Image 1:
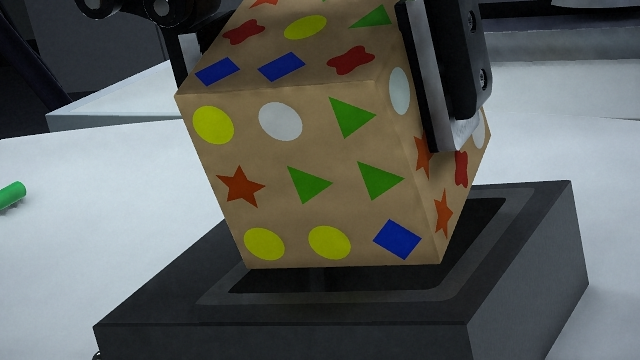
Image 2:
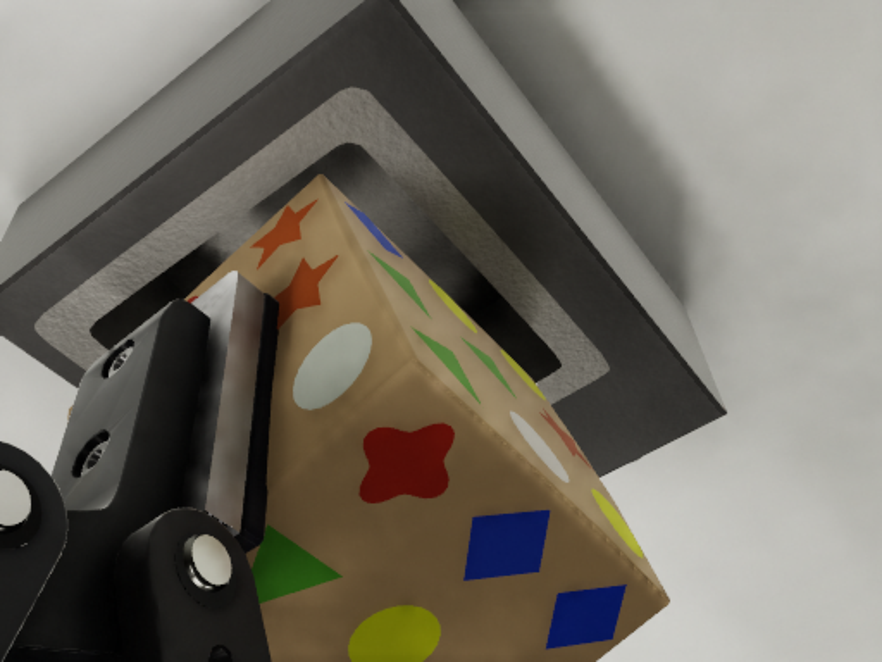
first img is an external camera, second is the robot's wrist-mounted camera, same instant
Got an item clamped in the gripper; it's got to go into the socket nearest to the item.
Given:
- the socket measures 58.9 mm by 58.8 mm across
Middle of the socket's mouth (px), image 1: (371, 243)
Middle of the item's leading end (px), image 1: (373, 203)
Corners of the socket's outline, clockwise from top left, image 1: (224, 293), (320, 206), (510, 196), (434, 290)
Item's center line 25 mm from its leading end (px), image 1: (344, 126)
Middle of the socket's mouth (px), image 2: (332, 349)
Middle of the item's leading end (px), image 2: (312, 390)
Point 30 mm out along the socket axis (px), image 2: (327, 482)
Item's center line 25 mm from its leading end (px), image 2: (342, 484)
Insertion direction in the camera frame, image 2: [-0.06, -0.65, 0.76]
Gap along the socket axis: 0.0107 m
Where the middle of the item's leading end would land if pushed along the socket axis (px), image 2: (315, 347)
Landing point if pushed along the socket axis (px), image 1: (381, 240)
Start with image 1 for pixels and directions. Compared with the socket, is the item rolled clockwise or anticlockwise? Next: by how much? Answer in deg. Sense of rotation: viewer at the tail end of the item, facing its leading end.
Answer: 1° anticlockwise
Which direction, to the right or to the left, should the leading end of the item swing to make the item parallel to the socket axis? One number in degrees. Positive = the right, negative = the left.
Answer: -7
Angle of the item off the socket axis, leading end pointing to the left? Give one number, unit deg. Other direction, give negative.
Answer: -7
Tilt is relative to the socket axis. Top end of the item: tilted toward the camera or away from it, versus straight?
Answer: Toward
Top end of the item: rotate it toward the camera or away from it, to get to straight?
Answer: Away
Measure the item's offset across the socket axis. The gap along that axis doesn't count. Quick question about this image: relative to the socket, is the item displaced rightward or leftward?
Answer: It's displaced rightward.
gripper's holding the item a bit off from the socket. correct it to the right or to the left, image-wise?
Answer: to the left
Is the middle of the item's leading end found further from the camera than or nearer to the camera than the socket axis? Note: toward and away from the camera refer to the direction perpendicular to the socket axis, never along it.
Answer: Further
